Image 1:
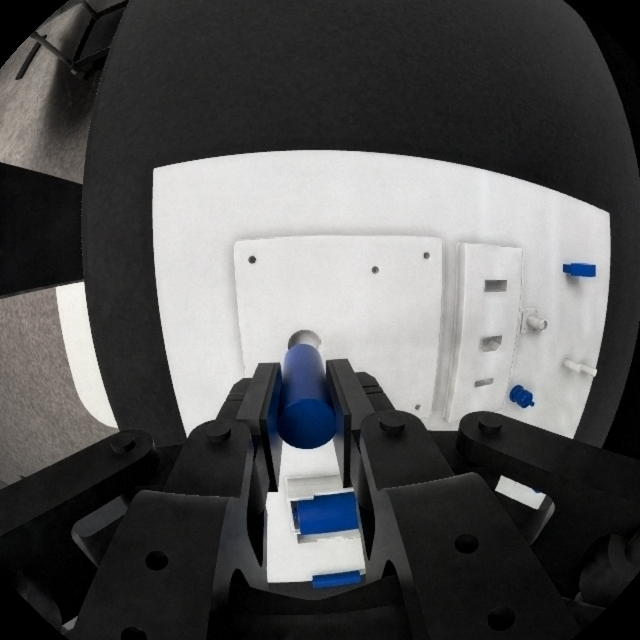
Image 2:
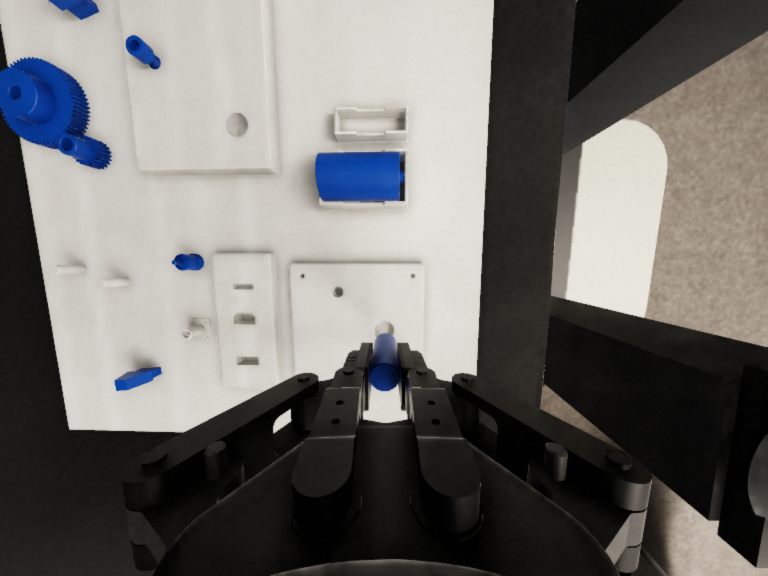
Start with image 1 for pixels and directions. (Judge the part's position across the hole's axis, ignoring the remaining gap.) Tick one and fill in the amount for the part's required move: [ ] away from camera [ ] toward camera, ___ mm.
Away from camera, 2.0 mm
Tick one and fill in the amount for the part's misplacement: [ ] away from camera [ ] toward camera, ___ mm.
Toward camera, 2.0 mm
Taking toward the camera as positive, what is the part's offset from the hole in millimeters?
2.0 mm
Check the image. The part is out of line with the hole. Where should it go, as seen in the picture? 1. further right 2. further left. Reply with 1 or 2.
1
